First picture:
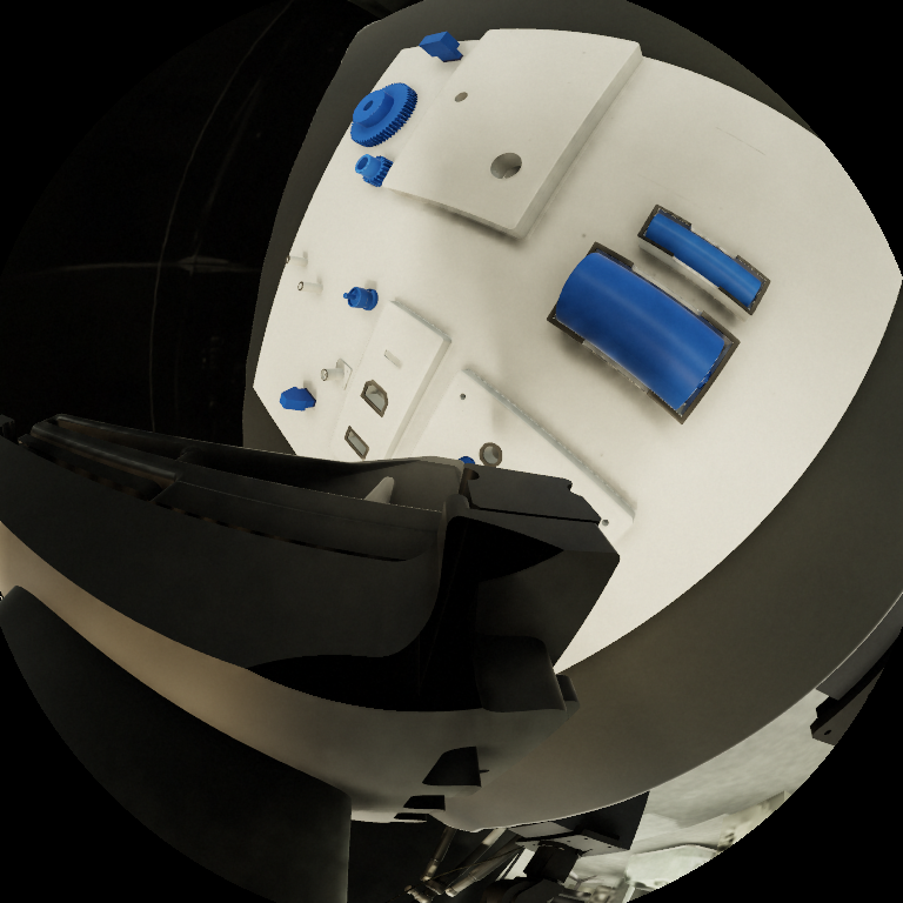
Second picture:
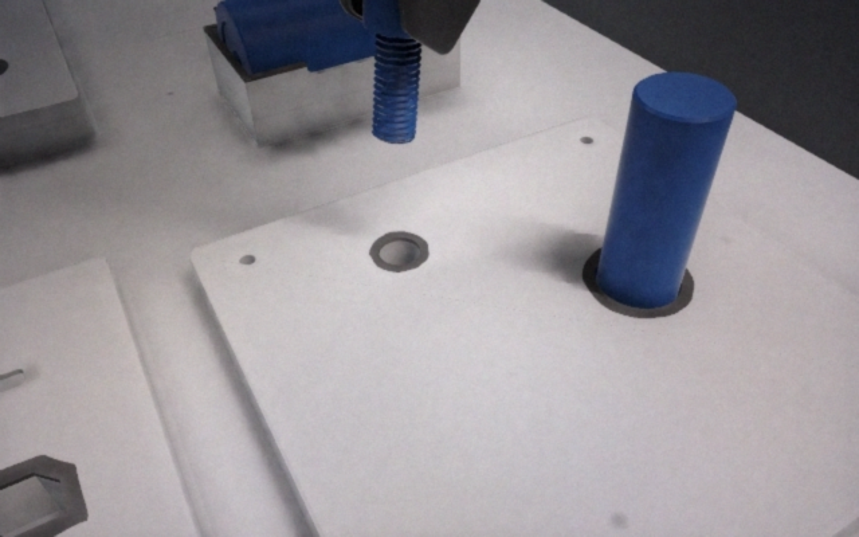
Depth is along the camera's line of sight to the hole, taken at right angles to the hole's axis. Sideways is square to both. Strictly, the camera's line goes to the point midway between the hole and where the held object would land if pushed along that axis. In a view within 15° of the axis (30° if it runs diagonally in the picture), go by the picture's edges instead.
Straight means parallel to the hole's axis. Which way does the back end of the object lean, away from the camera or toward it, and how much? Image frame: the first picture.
Toward the camera, 8 degrees.

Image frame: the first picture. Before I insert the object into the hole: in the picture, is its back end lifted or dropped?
Dropped

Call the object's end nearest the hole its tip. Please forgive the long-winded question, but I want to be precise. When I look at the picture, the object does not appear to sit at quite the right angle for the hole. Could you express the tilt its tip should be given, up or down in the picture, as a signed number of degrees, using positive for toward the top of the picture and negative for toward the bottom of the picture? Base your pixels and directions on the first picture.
-6°

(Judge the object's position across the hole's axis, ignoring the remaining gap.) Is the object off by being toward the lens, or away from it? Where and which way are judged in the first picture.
Toward the lens, 3.0 mm.
